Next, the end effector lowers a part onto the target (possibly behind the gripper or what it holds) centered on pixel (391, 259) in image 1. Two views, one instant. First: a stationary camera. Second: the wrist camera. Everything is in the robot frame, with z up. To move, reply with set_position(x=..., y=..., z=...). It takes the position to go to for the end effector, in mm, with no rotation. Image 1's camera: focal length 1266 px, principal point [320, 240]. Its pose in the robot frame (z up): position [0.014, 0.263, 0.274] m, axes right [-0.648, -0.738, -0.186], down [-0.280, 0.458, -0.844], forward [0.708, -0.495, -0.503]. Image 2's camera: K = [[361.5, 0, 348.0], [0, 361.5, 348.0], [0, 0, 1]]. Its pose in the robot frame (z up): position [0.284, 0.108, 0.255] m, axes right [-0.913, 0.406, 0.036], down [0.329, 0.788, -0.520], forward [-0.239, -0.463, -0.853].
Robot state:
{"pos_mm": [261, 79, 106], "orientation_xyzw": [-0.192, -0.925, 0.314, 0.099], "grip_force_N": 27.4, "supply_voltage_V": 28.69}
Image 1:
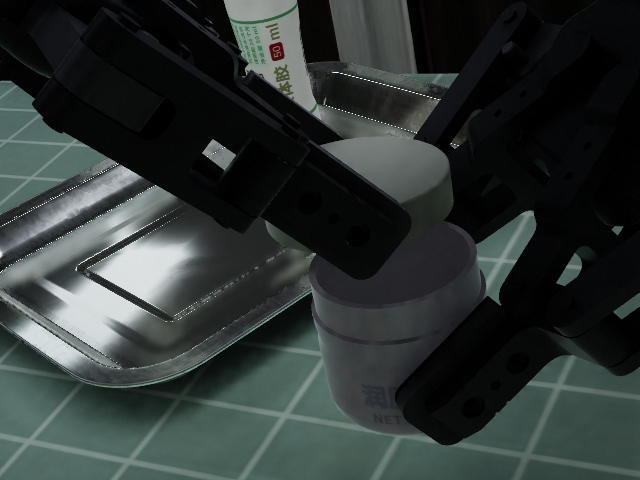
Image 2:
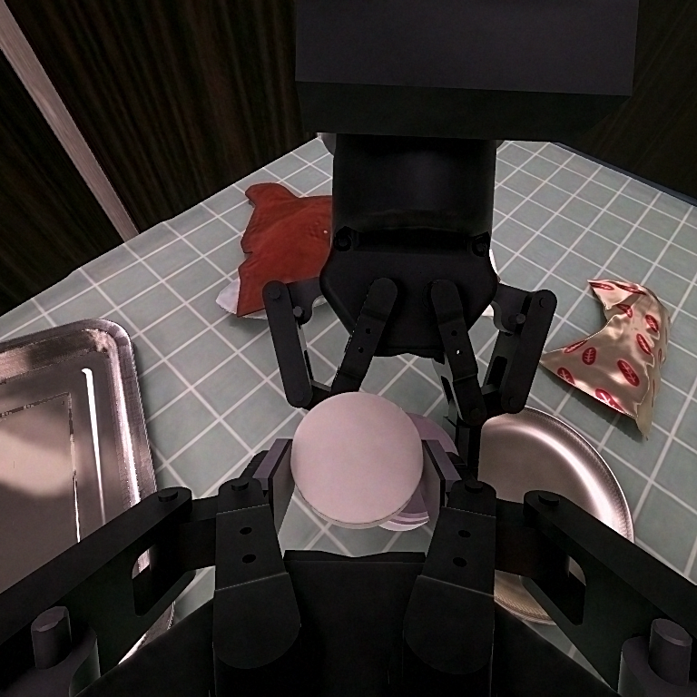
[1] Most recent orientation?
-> [-0.192, -0.925, 0.314, 0.099]
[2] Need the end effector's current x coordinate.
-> 261 mm
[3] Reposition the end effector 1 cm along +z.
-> set_position(x=261, y=79, z=116)
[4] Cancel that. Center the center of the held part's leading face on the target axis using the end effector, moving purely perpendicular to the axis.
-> set_position(x=240, y=88, z=106)
